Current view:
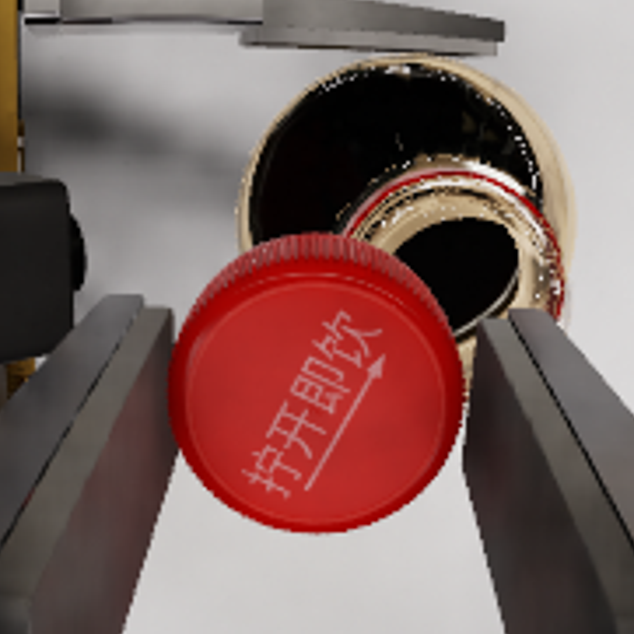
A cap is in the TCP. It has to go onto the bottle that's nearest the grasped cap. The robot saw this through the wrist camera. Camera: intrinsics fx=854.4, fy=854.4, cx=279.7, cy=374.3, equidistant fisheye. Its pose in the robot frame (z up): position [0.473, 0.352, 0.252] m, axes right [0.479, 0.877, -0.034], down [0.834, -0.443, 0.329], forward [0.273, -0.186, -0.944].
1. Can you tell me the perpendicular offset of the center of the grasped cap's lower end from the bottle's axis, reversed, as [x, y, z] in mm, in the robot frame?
[3.7, 17.5, 0.0]
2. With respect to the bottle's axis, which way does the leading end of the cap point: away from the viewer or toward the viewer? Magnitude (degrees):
0°
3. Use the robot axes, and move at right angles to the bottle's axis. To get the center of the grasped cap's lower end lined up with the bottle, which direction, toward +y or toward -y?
+y
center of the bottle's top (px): (466, 312)
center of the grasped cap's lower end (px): (316, 367)
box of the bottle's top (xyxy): [357, 203, 571, 414]
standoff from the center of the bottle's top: 4.8 mm
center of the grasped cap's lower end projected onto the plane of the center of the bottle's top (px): (315, 353)
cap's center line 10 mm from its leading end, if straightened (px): (316, 399)
